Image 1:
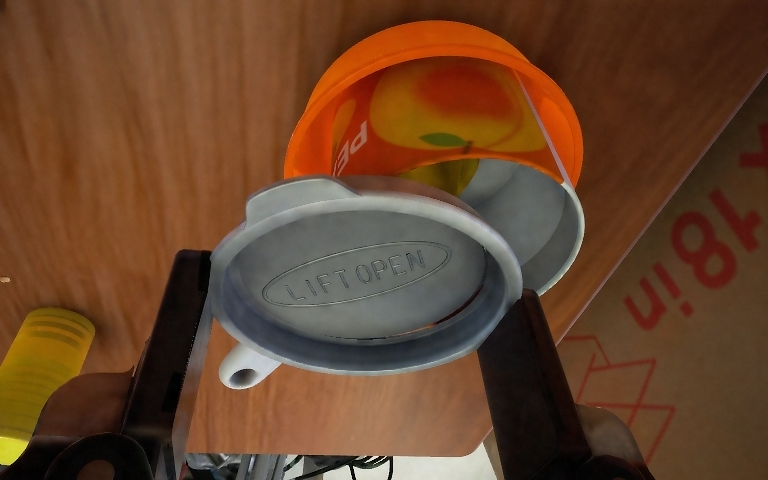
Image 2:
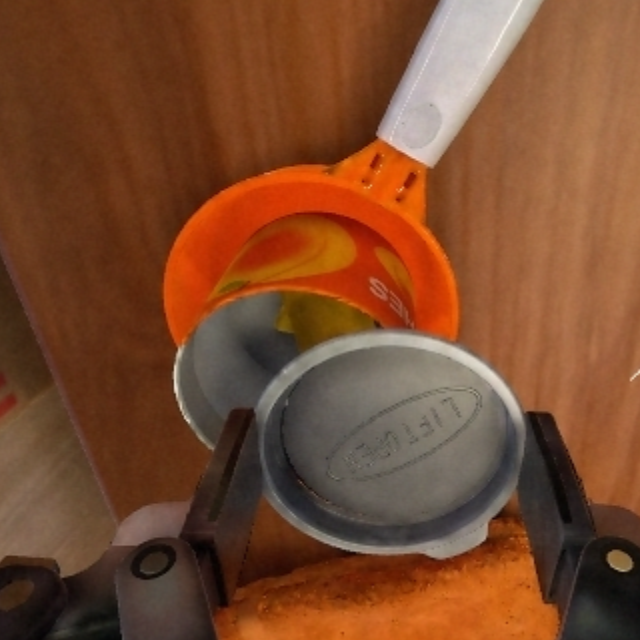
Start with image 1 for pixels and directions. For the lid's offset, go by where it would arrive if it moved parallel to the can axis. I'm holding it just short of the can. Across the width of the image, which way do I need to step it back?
To the right.
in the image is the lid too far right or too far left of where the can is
too far left
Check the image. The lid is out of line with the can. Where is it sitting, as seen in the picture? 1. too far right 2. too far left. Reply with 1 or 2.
2
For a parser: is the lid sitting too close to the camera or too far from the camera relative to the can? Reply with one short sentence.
It is too close to the camera.
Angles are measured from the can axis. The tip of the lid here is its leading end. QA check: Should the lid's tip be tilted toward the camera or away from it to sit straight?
The tip should be tilted 3° away from the camera.
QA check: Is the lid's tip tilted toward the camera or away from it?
The tip is tilted 3° toward the camera.
